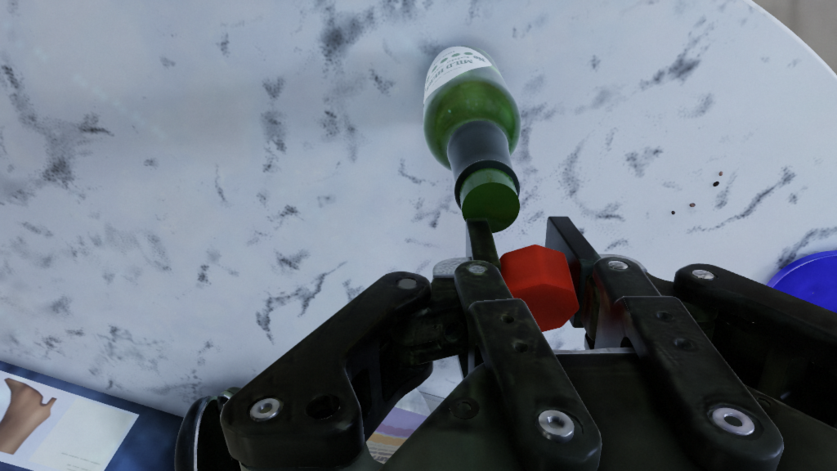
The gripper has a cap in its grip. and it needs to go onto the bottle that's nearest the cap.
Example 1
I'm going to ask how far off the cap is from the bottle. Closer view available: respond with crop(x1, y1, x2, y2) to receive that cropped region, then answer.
crop(410, 140, 630, 360)
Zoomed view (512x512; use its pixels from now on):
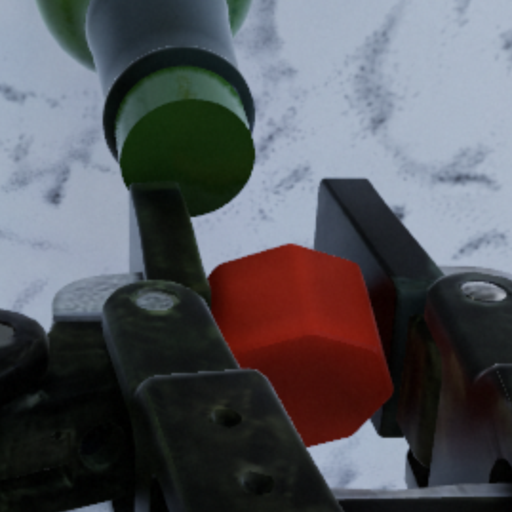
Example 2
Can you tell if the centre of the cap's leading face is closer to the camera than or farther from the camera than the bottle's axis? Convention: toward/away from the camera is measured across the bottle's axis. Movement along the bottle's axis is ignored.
Farther
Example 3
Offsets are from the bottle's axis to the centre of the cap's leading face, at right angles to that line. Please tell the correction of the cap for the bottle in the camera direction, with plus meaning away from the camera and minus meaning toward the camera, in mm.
-10 mm
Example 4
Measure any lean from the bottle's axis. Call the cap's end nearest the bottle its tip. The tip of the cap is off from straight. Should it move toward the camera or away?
away
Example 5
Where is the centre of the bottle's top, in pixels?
(187, 160)
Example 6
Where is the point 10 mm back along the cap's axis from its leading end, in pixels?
(291, 369)
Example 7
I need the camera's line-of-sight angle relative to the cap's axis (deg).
48°
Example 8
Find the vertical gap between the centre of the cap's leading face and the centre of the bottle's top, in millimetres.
27 mm
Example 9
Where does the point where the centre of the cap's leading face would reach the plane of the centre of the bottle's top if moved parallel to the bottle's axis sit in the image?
(245, 205)
